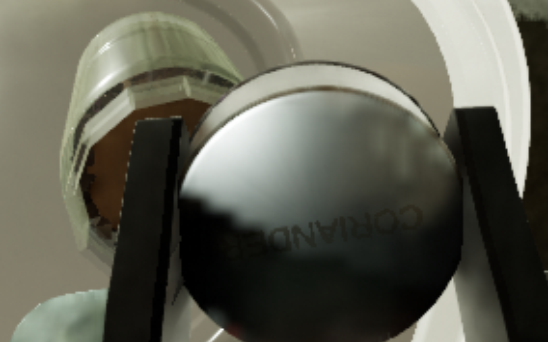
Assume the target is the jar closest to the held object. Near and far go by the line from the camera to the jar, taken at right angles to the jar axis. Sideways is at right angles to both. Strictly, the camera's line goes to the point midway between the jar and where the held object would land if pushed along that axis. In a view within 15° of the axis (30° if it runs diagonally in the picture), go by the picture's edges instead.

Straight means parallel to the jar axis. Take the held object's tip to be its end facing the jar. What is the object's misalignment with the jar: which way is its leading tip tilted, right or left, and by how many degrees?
Right, 12 degrees
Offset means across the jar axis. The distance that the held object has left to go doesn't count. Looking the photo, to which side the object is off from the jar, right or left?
Right
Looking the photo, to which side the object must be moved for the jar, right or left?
Left
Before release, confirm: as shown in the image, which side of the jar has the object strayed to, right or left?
Right
